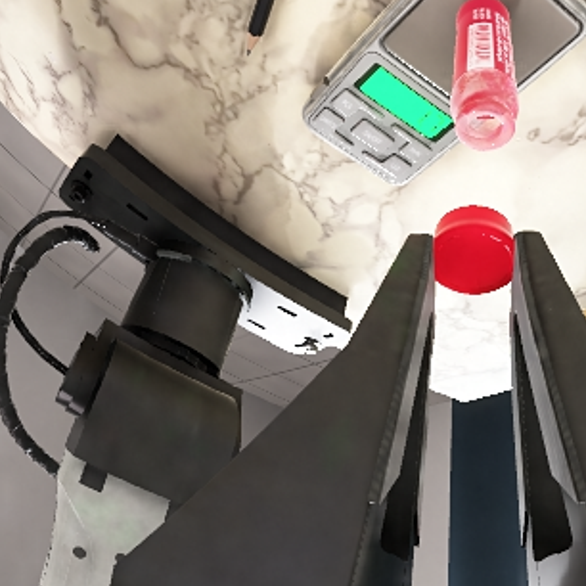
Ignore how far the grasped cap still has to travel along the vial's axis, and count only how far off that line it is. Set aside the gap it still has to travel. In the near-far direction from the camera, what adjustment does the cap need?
Move it farther from the camera.
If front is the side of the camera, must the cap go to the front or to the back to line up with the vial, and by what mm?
To the back, 1.6 mm.
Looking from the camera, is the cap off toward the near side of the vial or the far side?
Near side
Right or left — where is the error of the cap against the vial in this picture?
Left
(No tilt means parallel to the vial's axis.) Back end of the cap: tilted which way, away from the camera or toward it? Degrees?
Toward the camera, 14°
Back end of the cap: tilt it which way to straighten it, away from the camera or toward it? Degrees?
Away from the camera, 14°
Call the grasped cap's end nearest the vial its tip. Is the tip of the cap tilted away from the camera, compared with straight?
Yes
